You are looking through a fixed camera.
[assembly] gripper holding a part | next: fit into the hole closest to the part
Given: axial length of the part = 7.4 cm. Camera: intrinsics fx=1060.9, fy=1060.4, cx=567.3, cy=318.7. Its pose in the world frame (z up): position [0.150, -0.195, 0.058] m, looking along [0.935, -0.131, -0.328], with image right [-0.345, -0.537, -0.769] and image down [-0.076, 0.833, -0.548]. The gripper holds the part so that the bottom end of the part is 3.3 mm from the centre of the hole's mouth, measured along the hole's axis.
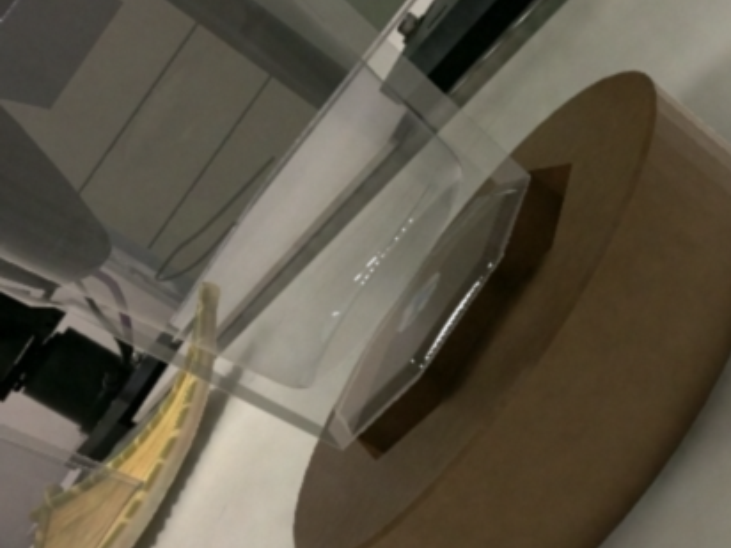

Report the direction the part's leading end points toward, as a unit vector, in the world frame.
[-0.03, 0.02, -1.00]
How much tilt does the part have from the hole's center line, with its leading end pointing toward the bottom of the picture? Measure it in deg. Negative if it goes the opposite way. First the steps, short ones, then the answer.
Leading end at (426,307)
50 mm back along its center line: (120,93)
If it were straight, that would be at (116,97)
The difference has a component of 5.4 px toward the top of the picture
At about 7.6 px/mm, that's 5.4 / 7.6 = 0.7 mm
Its back end leans asin(0.7 / 50) = 1° that way, so its leading end points toward the bottom of the picture
Answer: +1
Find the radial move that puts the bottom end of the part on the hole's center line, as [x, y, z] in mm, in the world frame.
[-1.7, -2.9, 0.0]
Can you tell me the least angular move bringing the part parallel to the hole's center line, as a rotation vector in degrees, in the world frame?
[-1, -2, 0]
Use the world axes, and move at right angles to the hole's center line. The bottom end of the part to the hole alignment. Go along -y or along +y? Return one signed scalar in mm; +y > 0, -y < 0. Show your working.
Move toward the bottom of the picture ≈ -3.1 mm, along [0.08, 1.00, 0.00]
Move to the far side ≈ -1.5 mm, along [1.00, -0.08, 0.00]
y: -3.1 × 1.0 + -1.5 × -0.08 = -3.0 mm
Answer: -3.0
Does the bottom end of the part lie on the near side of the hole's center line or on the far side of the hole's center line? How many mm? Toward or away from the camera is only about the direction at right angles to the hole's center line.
Far side, 1.5 mm
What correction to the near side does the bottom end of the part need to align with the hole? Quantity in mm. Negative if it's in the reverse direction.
+1.5
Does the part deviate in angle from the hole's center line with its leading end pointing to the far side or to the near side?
Near side
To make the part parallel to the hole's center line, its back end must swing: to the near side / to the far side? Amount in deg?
Near side, 2°
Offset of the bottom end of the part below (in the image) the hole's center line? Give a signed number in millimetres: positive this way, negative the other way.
+3.1
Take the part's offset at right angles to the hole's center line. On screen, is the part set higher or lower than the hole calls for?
lower
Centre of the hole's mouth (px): (458,304)
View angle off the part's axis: 79°
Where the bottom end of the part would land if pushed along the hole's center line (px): (444,319)
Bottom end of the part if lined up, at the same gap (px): (440,291)
